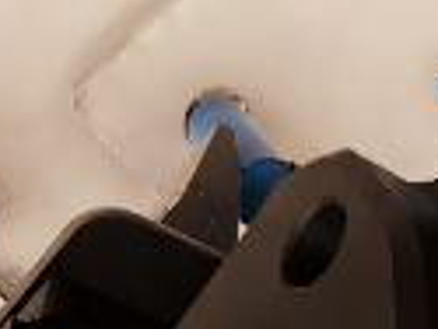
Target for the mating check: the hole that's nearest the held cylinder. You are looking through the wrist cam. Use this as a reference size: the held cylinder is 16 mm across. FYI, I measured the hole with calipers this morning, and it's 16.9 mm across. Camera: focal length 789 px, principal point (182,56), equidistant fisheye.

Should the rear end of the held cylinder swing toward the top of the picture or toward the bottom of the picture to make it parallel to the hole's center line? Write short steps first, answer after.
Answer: Leading end at (217,125)
30 mm back along its center line: (243,164)
If it were straight, that would be at (250,156)
The difference has a component of 7.1 px toward the bottom of the picture
At about 4.19 px/mm, that's 7.1 / 4.19 = 1.7 mm
Its rear end leans asin(1.7 / 30) = 3° that way, so its leading end points toward the top of the picture
Answer: up
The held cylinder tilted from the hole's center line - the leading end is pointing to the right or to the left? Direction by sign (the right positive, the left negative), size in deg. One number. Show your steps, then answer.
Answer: Leading end at (217,125)
30 mm back along its center line: (243,164)
If it were straight, that would be at (250,156)
The difference has a component of 5.8 px to the left
At about 4.21 px/mm, that's 5.8 / 4.21 = 1.4 mm
Its rear end leans asin(1.4 / 30) = 3° that way, so its leading end points to the right
Answer: 3
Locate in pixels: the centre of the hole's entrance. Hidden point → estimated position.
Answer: (216,122)
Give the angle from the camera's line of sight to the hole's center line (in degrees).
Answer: 20
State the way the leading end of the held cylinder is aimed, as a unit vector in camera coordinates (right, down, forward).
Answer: [-0.16, -0.21, 0.96]
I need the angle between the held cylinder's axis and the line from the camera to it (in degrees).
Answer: 21
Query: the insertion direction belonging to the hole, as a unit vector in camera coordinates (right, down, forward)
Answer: [-0.21, -0.15, 0.97]
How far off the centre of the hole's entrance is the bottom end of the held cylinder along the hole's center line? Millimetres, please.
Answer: Hard to tell at this size: probably 0 to 14 mm. A closer look would settle it.
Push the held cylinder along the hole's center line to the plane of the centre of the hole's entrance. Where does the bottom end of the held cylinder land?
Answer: (215,124)
